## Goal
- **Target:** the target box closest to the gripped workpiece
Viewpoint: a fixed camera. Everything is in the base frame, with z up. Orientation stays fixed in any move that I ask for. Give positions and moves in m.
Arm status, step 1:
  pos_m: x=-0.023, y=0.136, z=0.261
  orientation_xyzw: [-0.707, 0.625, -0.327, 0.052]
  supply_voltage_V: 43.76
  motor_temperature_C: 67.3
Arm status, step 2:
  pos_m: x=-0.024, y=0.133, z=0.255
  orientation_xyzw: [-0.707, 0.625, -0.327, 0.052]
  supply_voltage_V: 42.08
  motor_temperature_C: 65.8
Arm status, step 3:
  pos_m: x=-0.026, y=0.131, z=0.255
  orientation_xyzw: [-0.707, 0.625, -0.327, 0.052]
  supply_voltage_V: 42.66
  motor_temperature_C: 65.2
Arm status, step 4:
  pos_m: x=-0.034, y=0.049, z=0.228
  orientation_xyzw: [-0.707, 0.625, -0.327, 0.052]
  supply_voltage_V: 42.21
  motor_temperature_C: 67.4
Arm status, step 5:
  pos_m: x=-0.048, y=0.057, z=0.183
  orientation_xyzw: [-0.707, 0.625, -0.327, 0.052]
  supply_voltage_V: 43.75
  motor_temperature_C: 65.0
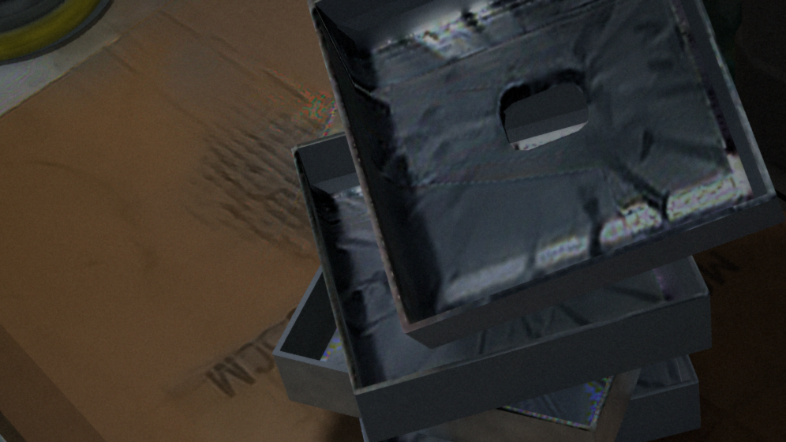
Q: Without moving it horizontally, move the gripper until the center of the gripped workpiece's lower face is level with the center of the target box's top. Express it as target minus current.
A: x=0.000, y=0.000, z=-0.044

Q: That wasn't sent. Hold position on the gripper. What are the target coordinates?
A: x=-0.048, y=0.057, z=0.183

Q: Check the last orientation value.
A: [-0.707, 0.625, -0.327, 0.052]
